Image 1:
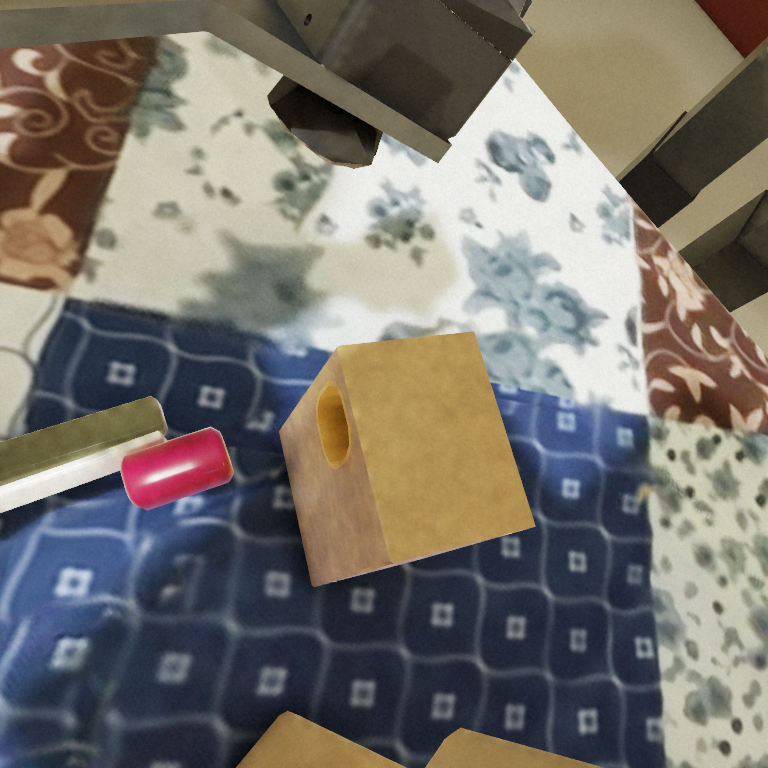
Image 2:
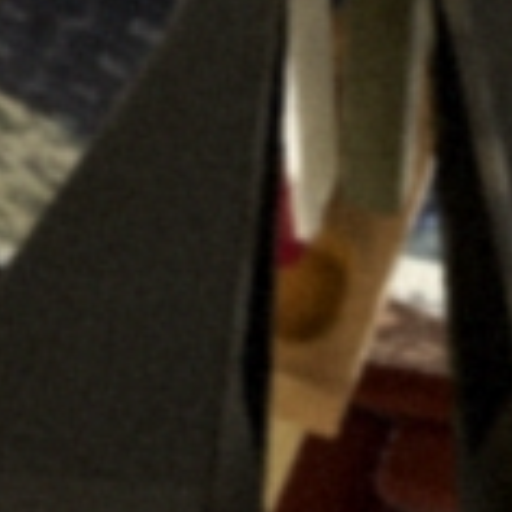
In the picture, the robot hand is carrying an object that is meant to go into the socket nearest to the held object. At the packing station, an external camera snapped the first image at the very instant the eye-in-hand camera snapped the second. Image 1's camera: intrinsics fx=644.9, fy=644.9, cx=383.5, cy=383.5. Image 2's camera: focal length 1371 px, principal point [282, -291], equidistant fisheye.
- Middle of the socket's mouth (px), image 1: [332, 425]
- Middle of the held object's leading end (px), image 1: [227, 452]
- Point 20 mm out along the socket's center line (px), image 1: [244, 439]
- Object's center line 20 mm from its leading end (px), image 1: [130, 483]
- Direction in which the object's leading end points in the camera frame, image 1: [0.93, -0.29, 0.22]
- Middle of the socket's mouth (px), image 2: [293, 281]
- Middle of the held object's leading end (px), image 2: [276, 232]
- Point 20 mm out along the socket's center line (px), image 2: [295, 240]
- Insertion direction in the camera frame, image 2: [-0.01, 0.66, 0.75]
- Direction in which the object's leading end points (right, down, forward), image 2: [0.01, 0.83, 0.56]
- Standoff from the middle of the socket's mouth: 24 mm
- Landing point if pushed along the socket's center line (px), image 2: [275, 283]
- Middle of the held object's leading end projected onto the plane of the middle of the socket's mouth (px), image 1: [336, 434]
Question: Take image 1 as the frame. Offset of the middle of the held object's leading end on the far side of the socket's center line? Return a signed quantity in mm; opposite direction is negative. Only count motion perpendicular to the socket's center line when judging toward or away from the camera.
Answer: -2
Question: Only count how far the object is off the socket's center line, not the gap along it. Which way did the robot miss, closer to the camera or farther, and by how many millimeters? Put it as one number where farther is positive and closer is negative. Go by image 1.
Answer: -2 mm
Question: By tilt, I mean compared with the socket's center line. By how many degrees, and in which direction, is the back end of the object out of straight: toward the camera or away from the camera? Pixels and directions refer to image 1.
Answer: 11°, away from the camera
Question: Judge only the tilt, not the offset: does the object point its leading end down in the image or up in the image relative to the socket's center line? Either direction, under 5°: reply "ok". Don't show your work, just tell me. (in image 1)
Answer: Up
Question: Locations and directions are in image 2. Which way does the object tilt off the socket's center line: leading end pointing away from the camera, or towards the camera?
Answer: Towards
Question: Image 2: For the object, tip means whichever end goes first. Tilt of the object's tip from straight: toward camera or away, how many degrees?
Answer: Toward, 14°
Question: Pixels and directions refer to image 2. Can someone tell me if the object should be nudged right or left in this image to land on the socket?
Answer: It should be nudged right.
